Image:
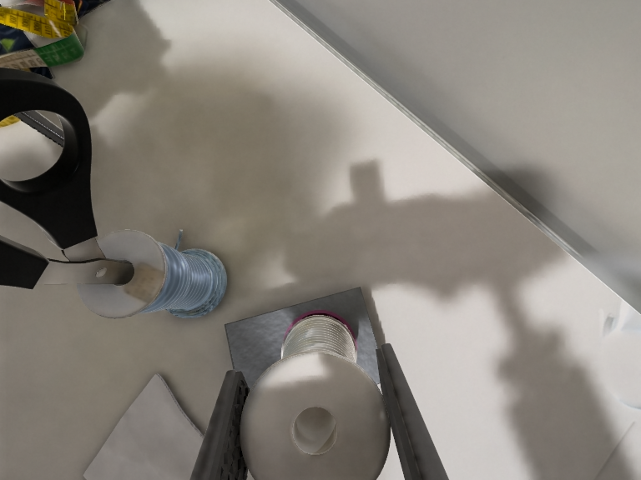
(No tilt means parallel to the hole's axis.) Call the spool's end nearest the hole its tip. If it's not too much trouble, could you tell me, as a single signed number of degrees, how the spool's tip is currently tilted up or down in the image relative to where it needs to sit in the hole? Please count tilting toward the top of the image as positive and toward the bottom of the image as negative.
+5°
